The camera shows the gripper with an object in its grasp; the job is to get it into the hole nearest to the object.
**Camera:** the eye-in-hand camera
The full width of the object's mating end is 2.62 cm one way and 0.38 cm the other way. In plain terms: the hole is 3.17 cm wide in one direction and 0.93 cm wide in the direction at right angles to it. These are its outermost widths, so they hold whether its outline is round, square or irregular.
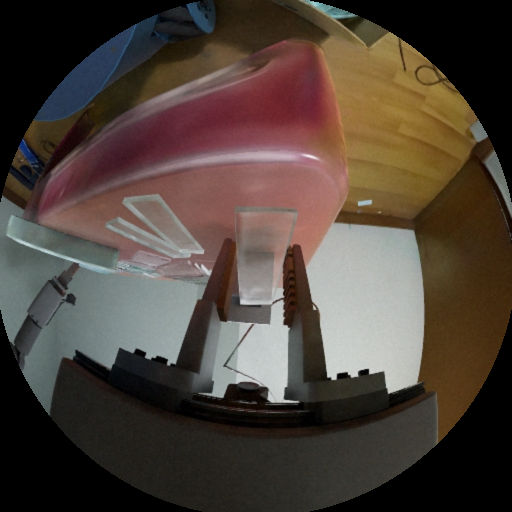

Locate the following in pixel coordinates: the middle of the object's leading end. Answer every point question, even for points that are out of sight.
(256, 302)
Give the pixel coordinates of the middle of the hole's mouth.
(242, 300)
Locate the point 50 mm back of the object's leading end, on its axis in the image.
(259, 268)
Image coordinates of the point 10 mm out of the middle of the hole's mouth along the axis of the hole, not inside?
(241, 300)
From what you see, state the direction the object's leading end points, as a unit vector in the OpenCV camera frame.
[-0.04, 0.62, 0.78]
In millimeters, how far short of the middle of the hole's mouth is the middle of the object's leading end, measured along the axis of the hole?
Can't tell exactly from nearly end-on: probably 0 to 7 mm. A side view would help.
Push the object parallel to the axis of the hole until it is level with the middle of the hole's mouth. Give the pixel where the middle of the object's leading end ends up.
(256, 302)
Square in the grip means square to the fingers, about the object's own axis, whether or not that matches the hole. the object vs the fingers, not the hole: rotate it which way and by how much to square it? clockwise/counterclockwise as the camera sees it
clockwise, 6°
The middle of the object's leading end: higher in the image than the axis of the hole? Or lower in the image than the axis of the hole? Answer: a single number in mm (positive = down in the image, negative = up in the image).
1.6
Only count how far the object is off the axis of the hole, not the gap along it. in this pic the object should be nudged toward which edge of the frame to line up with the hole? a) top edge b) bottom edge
a
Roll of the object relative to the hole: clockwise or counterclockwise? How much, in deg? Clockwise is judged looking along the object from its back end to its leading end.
Counterclockwise, 5°
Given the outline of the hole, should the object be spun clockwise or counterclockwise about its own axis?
Clockwise
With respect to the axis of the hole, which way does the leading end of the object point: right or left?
Left
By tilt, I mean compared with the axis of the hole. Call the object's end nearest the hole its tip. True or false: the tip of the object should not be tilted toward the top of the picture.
False
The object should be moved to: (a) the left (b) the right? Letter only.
a
